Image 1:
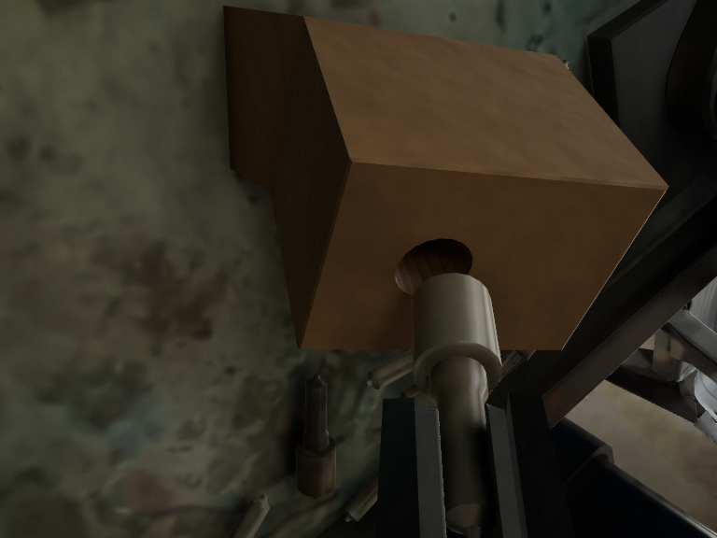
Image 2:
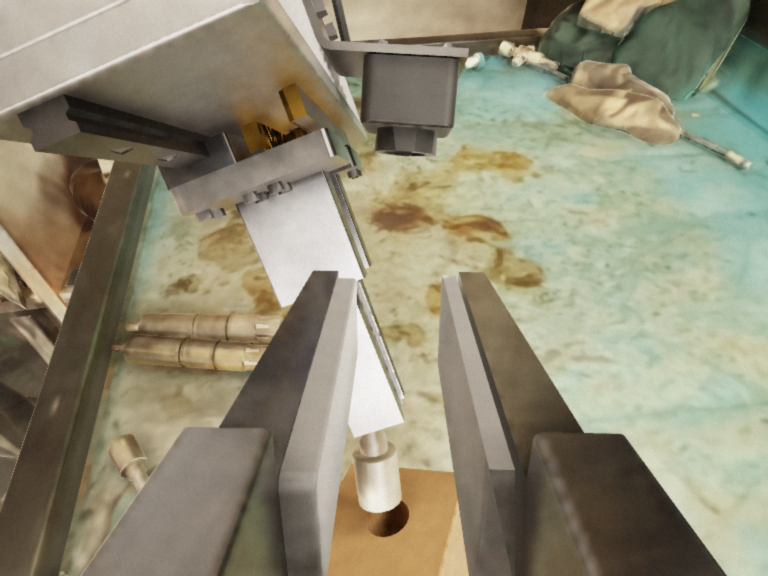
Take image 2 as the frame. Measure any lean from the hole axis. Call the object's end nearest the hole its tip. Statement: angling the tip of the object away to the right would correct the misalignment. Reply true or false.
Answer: true
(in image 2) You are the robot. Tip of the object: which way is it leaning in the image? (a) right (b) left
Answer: b
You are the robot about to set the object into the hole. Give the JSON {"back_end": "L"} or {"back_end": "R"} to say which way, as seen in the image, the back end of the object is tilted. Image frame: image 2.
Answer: {"back_end": "R"}
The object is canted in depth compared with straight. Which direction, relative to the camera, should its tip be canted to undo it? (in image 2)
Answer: Away from the camera
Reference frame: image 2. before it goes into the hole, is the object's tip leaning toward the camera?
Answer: yes
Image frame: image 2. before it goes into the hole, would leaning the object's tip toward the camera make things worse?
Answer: yes
